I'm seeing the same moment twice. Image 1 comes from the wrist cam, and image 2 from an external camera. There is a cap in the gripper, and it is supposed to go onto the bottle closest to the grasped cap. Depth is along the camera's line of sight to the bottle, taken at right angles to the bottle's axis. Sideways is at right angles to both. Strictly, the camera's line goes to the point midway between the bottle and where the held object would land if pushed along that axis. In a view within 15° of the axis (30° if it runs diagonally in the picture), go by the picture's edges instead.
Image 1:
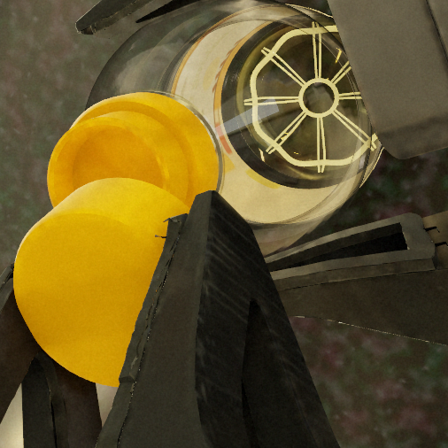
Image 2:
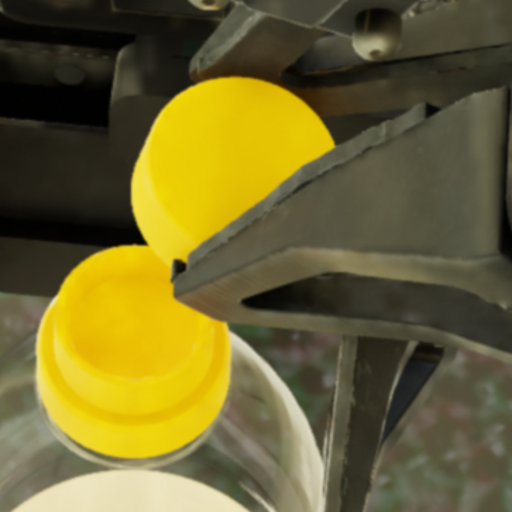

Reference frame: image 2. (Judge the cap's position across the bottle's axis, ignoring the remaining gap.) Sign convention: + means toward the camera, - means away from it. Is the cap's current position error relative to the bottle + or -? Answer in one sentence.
The error is -.
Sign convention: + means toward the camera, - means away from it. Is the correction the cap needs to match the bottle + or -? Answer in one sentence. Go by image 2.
The correction is +.
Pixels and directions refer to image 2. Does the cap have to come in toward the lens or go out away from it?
in
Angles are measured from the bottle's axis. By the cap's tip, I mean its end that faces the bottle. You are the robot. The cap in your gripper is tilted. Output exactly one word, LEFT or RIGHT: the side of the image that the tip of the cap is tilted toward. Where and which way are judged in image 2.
LEFT
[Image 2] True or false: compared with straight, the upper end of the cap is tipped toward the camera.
True
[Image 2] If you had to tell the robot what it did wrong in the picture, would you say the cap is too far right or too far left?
I'd say it's too far right.
